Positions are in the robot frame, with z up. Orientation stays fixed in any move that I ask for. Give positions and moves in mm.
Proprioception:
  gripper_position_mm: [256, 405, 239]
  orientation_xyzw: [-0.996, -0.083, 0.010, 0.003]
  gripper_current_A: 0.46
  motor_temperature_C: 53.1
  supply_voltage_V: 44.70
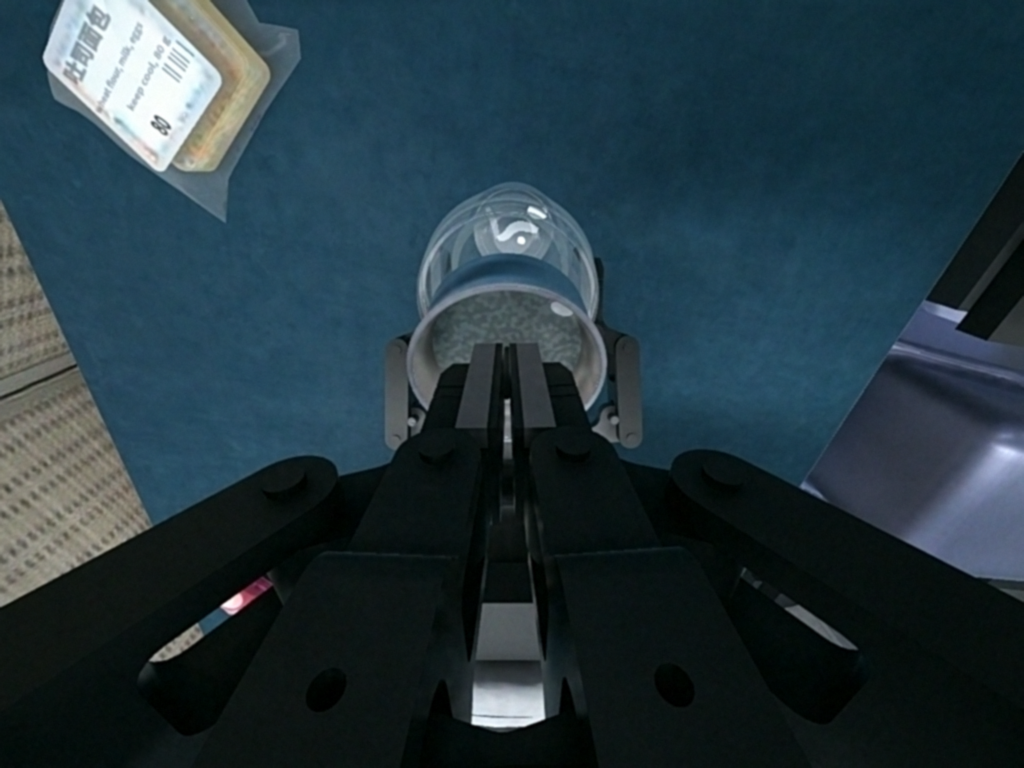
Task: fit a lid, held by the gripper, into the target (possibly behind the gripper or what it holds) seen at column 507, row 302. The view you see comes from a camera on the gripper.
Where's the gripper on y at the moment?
405 mm
